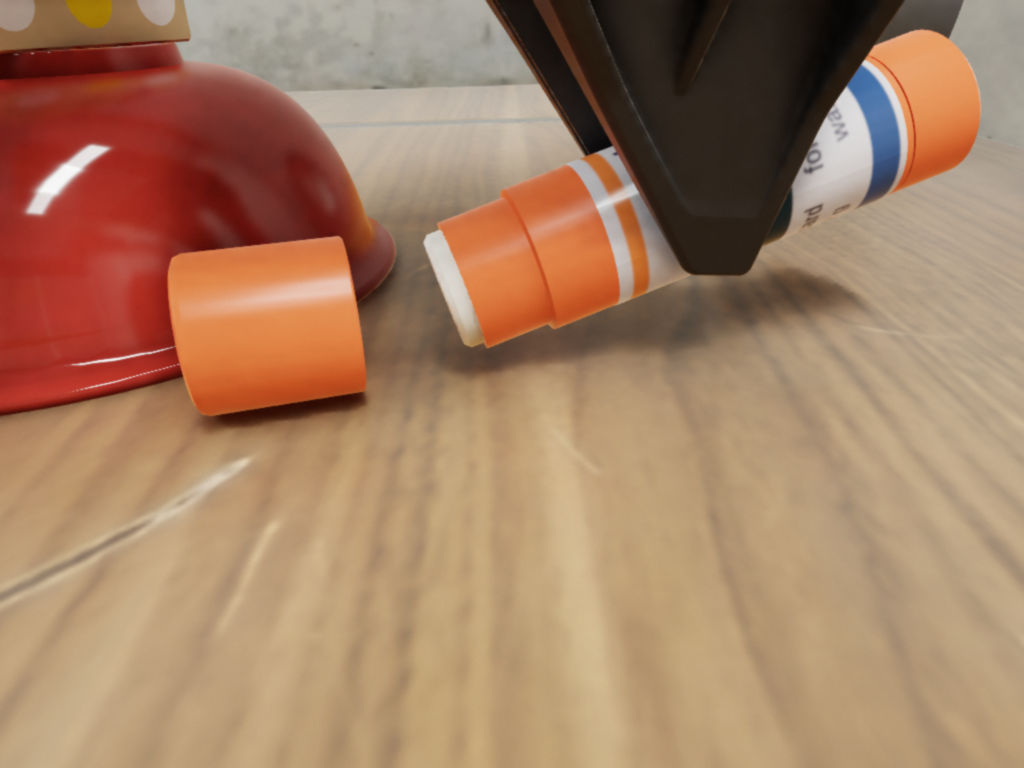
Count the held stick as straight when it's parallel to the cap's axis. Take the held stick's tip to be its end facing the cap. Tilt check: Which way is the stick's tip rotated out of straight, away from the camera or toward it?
The tip is rotated 10° away from the camera.
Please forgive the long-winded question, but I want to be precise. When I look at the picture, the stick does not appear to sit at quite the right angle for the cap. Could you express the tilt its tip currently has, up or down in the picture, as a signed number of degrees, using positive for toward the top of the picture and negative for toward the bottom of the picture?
-14°
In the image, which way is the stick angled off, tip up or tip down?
Tip down
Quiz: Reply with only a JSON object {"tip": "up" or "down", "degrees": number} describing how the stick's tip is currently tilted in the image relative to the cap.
{"tip": "down", "degrees": 14}
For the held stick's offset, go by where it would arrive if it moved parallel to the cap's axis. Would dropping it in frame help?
Yes
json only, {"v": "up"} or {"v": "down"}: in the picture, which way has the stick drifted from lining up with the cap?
{"v": "up"}
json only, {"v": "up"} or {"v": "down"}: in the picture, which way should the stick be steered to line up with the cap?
{"v": "down"}
